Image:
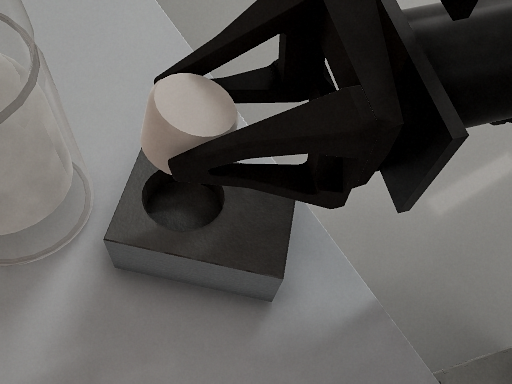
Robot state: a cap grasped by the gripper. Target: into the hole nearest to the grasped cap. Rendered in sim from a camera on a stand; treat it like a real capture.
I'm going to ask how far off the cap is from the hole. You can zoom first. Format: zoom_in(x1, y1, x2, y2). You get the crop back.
zoom_in(60, 80, 290, 310)
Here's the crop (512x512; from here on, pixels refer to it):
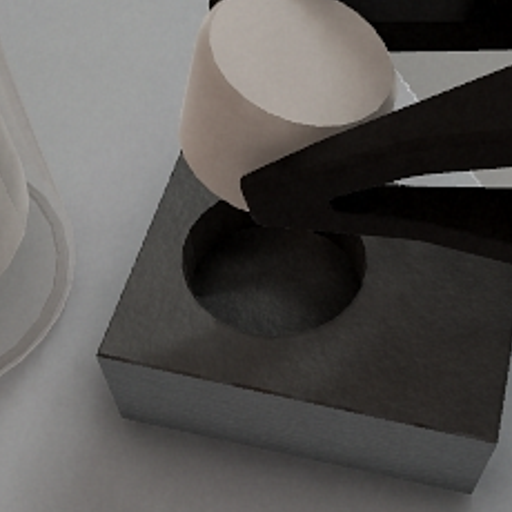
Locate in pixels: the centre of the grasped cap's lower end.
(272, 143)
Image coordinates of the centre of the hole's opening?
(275, 257)
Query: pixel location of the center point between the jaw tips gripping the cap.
(231, 110)
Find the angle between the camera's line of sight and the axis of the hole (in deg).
31
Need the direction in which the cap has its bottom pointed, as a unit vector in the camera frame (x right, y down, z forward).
[-0.35, 0.47, 0.81]
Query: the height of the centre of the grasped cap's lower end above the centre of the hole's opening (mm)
38
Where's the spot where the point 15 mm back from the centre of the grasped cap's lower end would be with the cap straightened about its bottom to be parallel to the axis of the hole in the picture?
(270, 95)
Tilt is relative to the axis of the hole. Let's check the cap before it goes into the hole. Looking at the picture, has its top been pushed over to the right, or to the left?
Right
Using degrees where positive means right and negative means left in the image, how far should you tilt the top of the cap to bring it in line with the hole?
-13°
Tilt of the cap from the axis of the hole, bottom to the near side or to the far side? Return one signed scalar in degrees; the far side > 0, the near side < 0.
+3
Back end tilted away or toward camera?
toward
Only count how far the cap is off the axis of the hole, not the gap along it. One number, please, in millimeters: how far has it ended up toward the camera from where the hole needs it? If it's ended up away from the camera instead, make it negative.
-5 mm
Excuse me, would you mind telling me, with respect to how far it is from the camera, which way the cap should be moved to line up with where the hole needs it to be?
Nearer the camera
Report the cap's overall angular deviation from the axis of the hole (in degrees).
14
